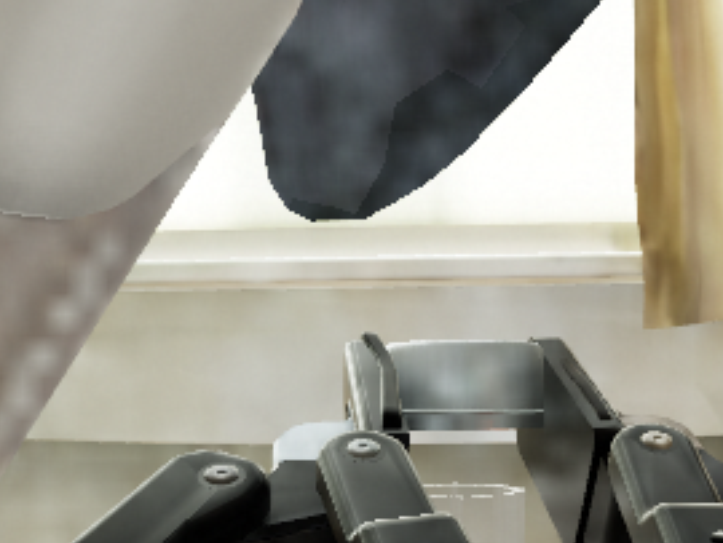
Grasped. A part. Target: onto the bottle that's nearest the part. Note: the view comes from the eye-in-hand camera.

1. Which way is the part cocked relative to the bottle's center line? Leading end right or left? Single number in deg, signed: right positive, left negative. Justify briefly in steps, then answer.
Leading end at (460, 428)
10 mm back along its center line: (460, 368)
If it were straight, that would be at (460, 368)
The difference has a component of 0.4 px left
At about 5.89 px/mm, that's 0.4 / 5.89 = 0.1 mm
Its rear end leans asin(0.1 / 10) = 1° that way, so its leading end points right
=> 1
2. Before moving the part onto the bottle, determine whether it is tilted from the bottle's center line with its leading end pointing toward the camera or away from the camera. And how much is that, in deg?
1 degree toward
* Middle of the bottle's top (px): (457, 490)
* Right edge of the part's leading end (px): (545, 426)
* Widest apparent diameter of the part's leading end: 169 px
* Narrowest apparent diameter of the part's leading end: 5 px
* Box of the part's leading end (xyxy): [376, 425, 545, 431]
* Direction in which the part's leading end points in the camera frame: [0.00, 0.99, -0.13]
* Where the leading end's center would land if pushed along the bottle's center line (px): (459, 491)
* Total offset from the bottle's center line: 2.0 mm
